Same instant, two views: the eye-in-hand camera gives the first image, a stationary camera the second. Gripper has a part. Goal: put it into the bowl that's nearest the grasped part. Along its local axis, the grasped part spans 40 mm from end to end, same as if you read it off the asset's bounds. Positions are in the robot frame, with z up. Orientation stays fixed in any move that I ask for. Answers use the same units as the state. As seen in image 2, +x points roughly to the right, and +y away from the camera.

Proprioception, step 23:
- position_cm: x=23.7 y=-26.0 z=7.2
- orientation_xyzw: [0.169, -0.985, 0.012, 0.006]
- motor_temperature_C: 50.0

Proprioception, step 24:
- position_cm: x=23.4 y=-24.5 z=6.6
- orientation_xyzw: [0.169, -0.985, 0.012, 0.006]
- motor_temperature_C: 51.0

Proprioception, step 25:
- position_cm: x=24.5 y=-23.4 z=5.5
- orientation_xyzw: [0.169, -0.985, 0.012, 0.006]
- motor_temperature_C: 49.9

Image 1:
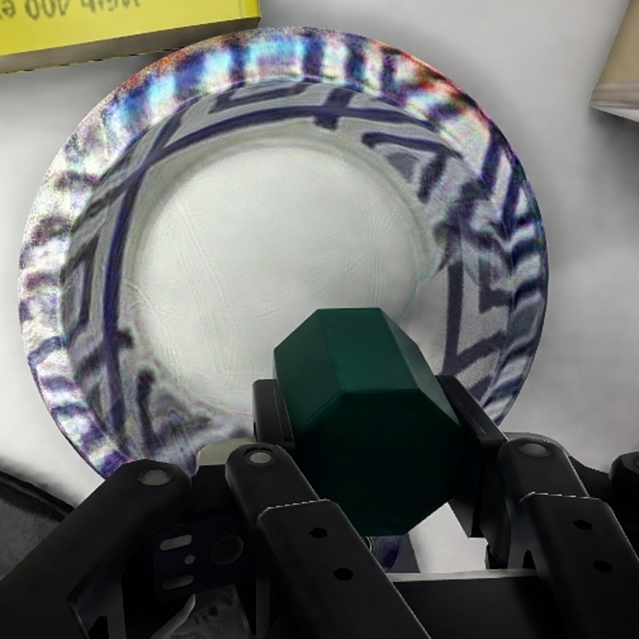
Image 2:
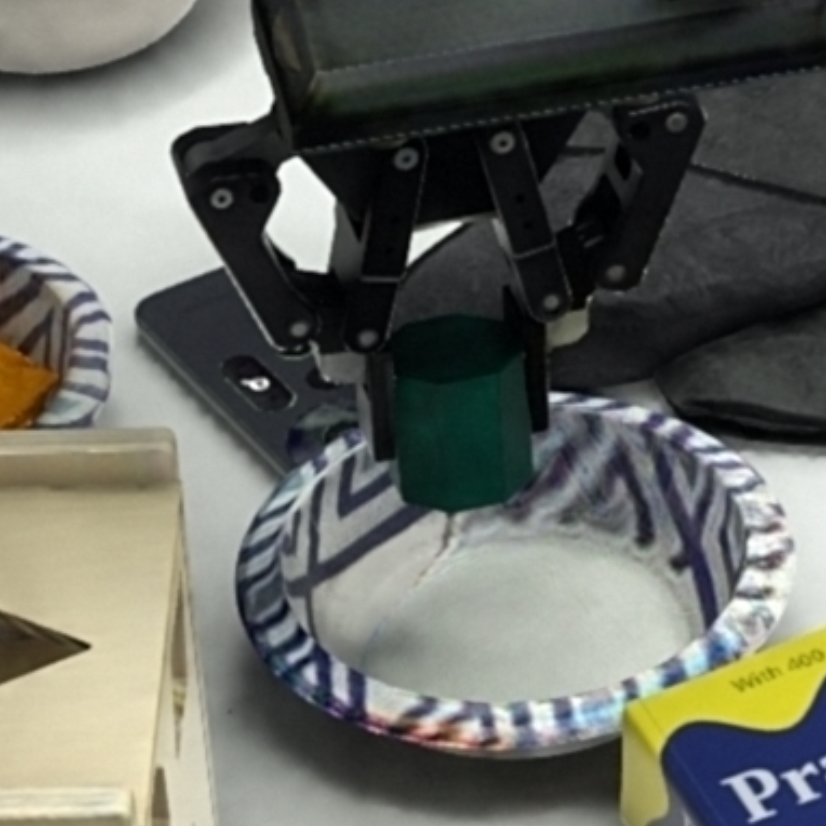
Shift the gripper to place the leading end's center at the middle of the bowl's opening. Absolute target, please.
x=25.9 y=-23.8 z=3.3

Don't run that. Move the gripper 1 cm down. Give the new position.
x=24.5 y=-23.4 z=4.5

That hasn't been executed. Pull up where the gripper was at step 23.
x=23.7 y=-26.0 z=7.2
